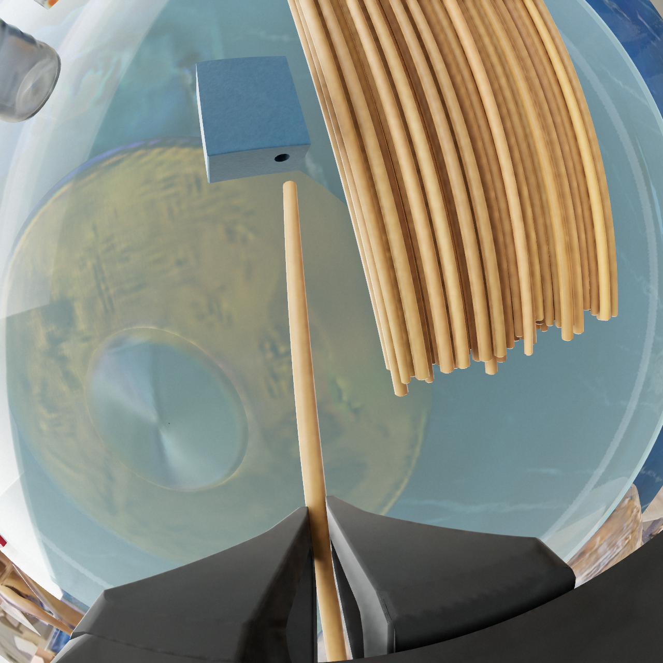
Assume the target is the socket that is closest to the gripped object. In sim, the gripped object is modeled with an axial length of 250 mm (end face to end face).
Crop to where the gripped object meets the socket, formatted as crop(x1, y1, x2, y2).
crop(210, 120, 360, 270)
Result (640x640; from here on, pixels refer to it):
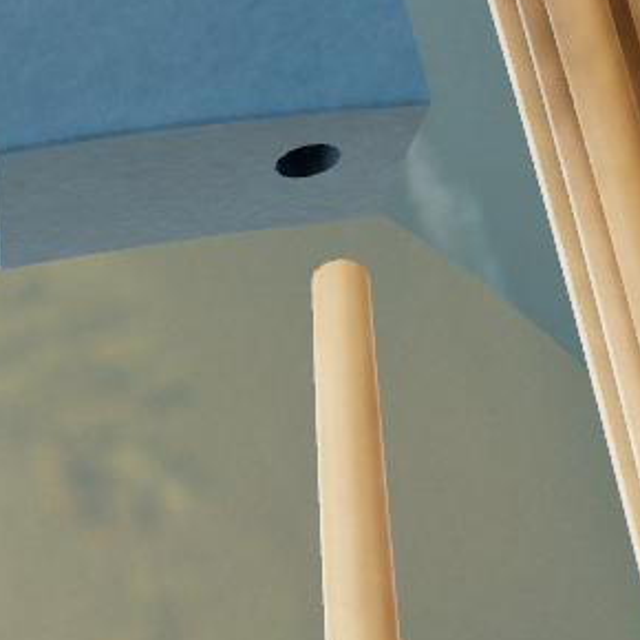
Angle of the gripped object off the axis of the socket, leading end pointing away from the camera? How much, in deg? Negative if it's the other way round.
17
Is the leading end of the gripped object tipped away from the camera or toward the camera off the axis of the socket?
away
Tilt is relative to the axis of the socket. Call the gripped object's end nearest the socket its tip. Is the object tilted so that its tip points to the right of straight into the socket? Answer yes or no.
yes
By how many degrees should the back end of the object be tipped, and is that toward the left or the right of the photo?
8°, toward the right.
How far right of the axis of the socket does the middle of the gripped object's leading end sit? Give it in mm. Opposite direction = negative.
0.5
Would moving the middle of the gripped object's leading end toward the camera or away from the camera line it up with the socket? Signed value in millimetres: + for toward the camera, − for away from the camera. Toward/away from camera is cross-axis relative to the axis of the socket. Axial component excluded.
-4.1
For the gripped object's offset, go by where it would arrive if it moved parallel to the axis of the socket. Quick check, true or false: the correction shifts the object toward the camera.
False
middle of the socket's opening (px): (308, 161)
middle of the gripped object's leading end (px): (340, 272)
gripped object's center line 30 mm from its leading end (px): (356, 548)
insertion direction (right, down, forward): [-0.24, -0.97, -0.04]
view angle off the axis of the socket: 61°
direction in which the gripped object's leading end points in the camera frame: [-0.10, -0.96, 0.26]
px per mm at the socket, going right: 10.3
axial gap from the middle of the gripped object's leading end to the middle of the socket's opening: 14.7 mm
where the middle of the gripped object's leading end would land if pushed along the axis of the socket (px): (308, 140)
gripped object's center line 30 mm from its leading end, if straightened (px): (414, 575)
